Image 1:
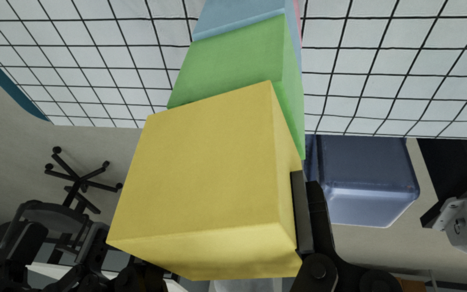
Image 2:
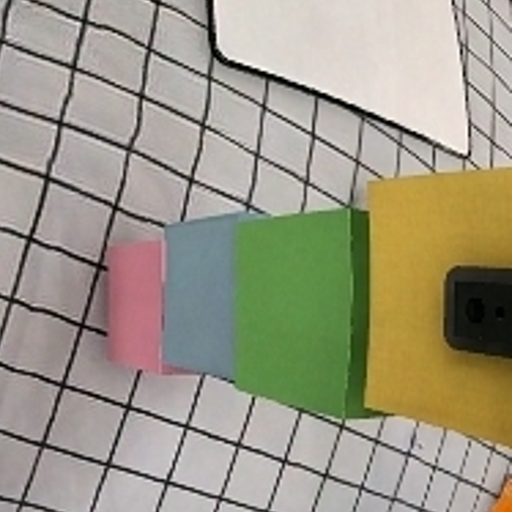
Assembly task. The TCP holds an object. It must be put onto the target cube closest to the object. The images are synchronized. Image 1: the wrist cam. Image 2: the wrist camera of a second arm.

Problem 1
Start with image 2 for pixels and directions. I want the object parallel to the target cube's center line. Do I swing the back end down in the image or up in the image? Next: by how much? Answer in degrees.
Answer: 1 degree up
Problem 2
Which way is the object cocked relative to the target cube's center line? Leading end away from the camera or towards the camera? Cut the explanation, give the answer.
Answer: towards
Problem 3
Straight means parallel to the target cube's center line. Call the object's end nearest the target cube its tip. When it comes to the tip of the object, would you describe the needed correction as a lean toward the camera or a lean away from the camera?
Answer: Away
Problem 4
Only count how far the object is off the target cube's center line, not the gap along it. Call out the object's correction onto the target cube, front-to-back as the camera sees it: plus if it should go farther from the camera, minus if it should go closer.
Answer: +2.6 mm
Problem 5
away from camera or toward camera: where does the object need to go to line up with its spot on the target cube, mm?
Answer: away from camera, 2.6 mm
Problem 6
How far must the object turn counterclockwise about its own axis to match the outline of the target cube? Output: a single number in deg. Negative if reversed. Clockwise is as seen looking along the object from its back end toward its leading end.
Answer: -1
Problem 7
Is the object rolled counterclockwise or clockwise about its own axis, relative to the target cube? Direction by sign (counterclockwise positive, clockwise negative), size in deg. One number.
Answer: 1
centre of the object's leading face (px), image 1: (230, 139)
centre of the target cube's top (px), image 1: (240, 136)
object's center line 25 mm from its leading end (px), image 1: (228, 174)
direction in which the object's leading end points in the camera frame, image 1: [0.04, -0.79, 0.61]
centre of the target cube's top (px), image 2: (413, 317)
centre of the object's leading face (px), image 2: (425, 297)
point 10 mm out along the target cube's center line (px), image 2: (433, 319)
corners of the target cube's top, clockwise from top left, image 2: (348, 205), (464, 226), (457, 412), (343, 421)
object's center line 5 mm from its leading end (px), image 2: (436, 298)
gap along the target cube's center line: 7.8 mm
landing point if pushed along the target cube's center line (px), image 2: (409, 296)
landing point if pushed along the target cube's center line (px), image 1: (232, 129)
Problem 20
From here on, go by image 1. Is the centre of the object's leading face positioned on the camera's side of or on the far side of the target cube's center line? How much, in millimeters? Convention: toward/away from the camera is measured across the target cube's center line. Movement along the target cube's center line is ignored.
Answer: 5.2 mm to the camera's side
